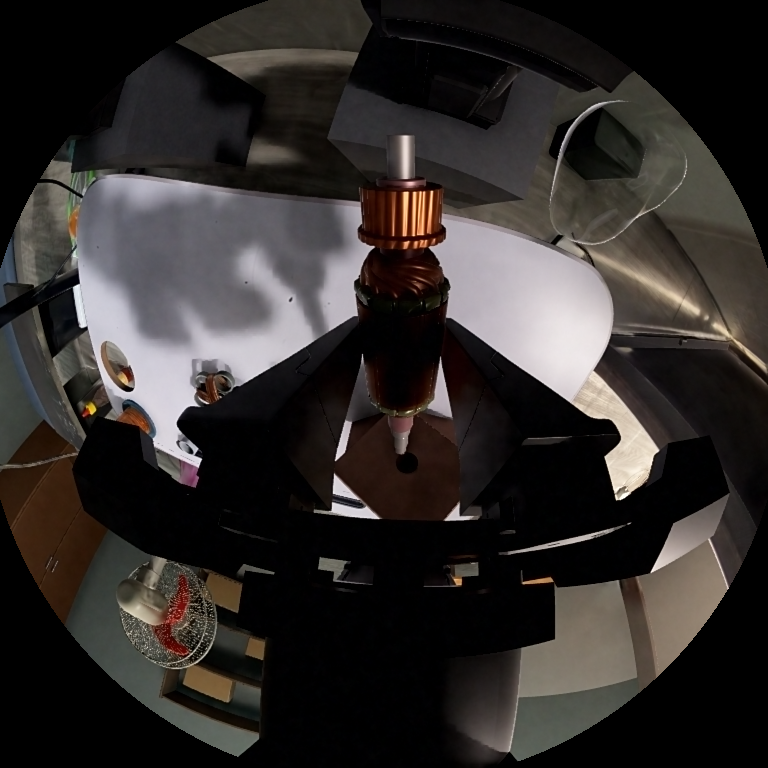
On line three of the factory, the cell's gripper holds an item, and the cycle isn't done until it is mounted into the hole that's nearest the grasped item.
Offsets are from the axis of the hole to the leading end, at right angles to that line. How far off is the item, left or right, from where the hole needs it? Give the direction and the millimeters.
5 mm left
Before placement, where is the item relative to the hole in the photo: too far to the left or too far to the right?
It's too far to the left.
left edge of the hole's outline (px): [395, 462]
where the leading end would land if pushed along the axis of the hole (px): [400, 451]
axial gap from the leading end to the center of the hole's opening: 3 mm
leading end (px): [400, 449]
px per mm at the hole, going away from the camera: 1.4
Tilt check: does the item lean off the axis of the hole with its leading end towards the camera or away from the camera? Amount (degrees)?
towards, 6°
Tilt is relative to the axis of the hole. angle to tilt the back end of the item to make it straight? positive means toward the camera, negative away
+6°
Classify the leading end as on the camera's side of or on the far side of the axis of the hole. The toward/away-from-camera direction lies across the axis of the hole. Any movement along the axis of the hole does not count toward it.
far side
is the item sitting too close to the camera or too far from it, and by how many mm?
too far from the camera, 8 mm
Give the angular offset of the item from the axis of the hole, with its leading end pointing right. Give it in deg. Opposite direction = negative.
-1
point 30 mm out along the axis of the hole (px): [407, 446]
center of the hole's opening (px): [406, 462]
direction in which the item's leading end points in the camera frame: [0.04, 0.65, 0.76]
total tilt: 6°
